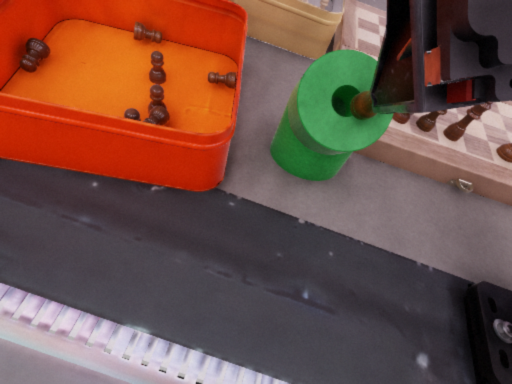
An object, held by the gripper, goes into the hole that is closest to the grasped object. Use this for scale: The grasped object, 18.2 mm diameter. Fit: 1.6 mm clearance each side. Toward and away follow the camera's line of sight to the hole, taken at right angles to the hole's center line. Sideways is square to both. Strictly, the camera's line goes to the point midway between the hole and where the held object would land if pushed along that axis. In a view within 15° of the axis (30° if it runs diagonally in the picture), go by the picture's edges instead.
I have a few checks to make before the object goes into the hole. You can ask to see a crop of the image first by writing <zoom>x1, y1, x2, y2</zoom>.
<zoom>310, 50, 410, 150</zoom>
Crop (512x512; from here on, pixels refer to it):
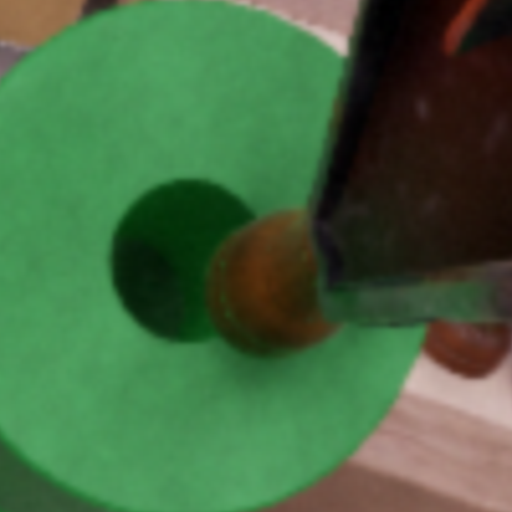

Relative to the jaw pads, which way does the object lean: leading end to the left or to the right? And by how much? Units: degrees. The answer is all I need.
0°

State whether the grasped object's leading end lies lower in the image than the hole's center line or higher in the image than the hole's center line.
Lower

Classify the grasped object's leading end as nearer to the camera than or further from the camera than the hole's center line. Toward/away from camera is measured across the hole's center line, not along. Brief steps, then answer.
Leading end at (268, 291), hole at (188, 261)
Gap along the axis ≈ 1.8 mm
Pushed straight in, it lands at (262, 294)
Its miss has a component of 50.6 px further from the camera
Scale that way ≈ 7.37 px/mm
Offset = 50.6 / 7.37 = 6.9 mm
=> Further

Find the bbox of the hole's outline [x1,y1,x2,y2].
[109, 178, 267, 342]

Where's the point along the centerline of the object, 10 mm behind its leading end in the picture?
(301, 274)

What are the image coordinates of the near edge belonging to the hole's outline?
(119, 300)

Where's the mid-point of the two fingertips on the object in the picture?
(415, 163)

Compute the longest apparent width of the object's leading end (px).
139

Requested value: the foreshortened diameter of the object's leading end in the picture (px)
132

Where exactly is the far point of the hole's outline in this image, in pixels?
(258, 222)

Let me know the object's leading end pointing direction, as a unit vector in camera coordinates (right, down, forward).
[-0.07, -0.06, 1.00]

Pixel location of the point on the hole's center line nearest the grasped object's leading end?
(193, 258)

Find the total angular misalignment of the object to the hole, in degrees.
0
